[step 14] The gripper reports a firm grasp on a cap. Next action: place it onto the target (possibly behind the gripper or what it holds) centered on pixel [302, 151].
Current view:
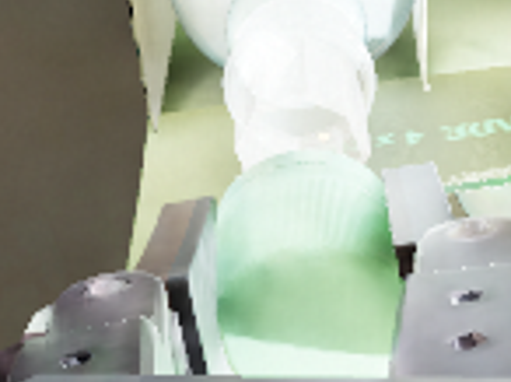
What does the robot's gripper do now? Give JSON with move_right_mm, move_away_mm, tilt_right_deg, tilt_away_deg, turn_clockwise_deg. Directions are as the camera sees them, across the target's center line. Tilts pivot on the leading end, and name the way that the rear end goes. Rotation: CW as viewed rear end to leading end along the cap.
{"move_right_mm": 0.1, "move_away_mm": -0.1, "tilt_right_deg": -1, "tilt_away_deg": 0, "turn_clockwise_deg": 0}

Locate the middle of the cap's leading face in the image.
(305, 224)

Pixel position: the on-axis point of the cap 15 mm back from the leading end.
(311, 292)

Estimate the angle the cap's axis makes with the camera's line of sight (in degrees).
35

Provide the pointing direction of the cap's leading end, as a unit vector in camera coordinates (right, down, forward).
[-0.05, -0.46, 0.89]

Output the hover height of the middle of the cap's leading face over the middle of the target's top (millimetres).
19.1

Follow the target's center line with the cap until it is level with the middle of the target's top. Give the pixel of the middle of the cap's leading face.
(301, 152)
